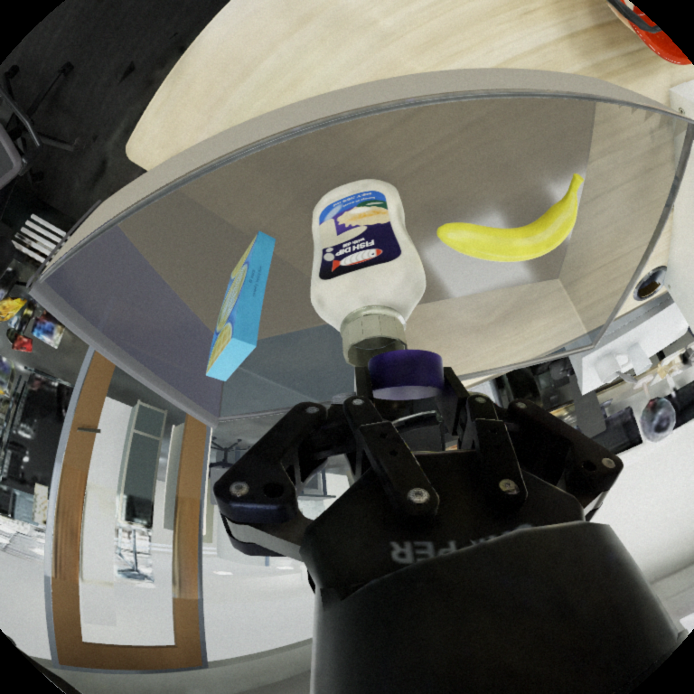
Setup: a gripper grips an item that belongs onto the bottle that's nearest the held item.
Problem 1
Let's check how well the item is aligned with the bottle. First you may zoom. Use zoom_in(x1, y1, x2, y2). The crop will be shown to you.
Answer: zoom_in(290, 260, 510, 480)
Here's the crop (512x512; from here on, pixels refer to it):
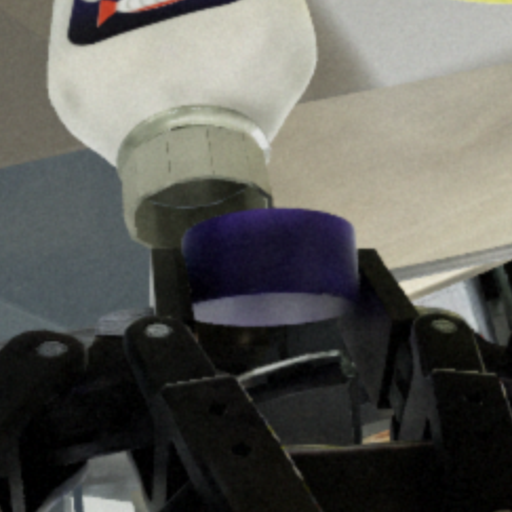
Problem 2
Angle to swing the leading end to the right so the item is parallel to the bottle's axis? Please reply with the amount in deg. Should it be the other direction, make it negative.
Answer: -6
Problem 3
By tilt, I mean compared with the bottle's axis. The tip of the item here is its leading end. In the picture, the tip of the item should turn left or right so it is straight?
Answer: left
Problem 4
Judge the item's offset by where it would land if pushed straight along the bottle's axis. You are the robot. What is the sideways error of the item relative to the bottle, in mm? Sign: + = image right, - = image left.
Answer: +14.9 mm
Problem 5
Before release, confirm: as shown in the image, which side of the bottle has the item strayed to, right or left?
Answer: Right
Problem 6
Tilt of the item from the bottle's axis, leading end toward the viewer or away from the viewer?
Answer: Toward
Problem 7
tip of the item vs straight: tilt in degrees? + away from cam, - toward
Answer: -13°
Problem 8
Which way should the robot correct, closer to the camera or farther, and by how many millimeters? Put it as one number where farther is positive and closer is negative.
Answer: +2.3 mm
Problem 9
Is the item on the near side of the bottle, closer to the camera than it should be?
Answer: Yes
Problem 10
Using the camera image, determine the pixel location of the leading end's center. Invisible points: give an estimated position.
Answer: [267, 235]
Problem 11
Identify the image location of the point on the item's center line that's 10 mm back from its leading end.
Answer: [269, 278]
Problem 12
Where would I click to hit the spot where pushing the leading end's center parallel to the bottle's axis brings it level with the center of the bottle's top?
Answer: [261, 204]
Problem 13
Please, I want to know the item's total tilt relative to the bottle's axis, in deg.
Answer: 15
